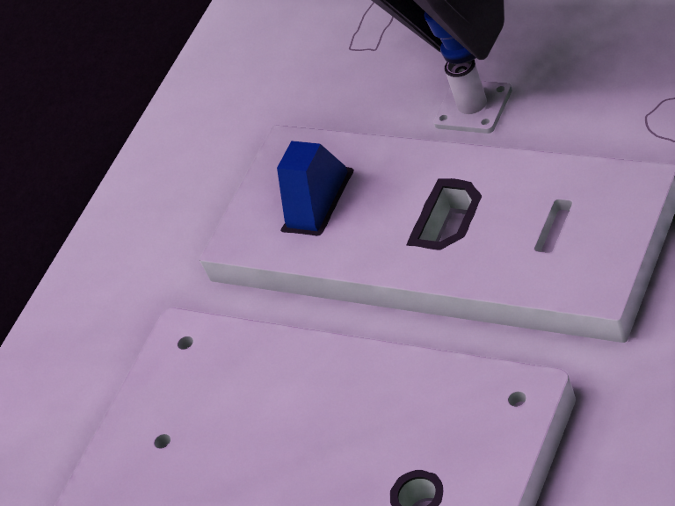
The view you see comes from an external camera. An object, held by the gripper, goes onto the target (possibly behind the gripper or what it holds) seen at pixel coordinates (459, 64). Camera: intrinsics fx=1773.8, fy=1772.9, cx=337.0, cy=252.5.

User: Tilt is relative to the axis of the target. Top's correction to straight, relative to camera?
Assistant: 10° toward the camera.
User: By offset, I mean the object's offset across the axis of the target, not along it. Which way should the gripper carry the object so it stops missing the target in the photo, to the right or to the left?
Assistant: It should carry it to the left.
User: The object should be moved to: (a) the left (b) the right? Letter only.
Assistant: a
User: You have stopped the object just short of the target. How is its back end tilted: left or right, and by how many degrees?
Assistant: Left, 9°
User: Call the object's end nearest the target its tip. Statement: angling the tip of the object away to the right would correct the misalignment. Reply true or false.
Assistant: false
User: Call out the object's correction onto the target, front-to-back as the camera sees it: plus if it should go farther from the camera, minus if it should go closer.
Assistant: -2.2 mm
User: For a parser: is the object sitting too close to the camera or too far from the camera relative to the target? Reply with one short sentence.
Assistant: It is too far from the camera.
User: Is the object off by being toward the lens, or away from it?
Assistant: Away from the lens, 2.2 mm.
